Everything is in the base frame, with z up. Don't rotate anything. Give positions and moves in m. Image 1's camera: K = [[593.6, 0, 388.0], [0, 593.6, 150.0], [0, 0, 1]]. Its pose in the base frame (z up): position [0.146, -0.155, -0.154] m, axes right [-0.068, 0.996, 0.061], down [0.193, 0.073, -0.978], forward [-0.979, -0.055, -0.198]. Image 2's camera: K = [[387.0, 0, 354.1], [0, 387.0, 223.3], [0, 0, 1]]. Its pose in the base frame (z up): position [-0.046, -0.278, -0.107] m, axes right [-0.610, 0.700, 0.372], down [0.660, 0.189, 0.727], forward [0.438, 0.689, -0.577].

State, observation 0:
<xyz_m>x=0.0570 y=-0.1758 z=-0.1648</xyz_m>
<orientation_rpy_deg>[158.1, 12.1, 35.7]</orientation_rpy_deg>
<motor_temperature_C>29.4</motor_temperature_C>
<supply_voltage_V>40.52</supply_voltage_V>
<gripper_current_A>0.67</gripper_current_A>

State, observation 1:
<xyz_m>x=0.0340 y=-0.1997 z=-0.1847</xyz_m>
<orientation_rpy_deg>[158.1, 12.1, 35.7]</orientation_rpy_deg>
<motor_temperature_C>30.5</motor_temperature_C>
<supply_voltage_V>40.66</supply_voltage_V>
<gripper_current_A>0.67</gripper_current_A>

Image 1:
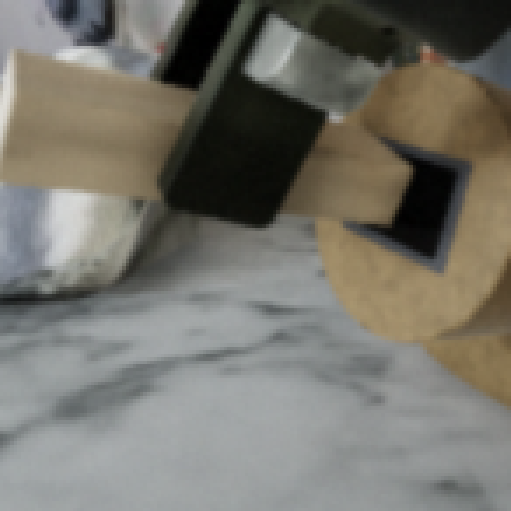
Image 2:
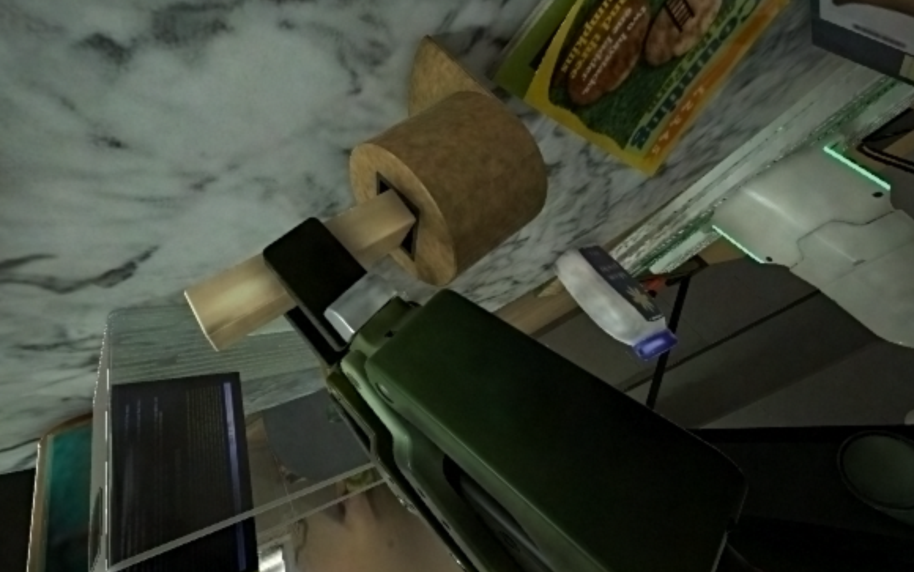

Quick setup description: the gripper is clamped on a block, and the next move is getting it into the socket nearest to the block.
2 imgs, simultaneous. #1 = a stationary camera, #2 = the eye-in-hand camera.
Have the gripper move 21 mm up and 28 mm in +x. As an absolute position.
x=0.0620 y=-0.1997 z=-0.1637
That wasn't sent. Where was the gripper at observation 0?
x=0.0570 y=-0.1758 z=-0.1648
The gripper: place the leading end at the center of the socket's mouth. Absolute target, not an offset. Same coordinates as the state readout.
x=0.0366 y=-0.1938 z=-0.1892
